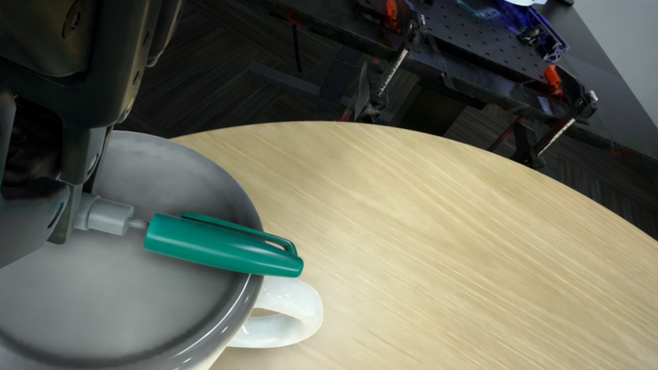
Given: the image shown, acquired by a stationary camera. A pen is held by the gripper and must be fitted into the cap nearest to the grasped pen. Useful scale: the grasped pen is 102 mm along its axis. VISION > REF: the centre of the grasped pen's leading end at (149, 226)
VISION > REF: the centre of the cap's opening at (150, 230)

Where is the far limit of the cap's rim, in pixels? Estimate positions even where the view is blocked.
(152, 231)

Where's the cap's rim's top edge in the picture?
(155, 214)

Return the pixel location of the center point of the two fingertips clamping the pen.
(42, 204)

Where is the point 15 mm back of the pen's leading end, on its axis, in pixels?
(99, 213)

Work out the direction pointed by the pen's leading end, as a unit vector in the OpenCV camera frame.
[0.93, 0.28, 0.23]

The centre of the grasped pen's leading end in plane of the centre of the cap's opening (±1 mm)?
Yes

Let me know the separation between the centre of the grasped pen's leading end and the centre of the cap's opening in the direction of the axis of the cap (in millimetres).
0 mm

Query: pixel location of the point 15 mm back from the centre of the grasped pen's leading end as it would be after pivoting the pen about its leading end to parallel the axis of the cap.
(99, 213)

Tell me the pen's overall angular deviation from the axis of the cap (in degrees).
0°
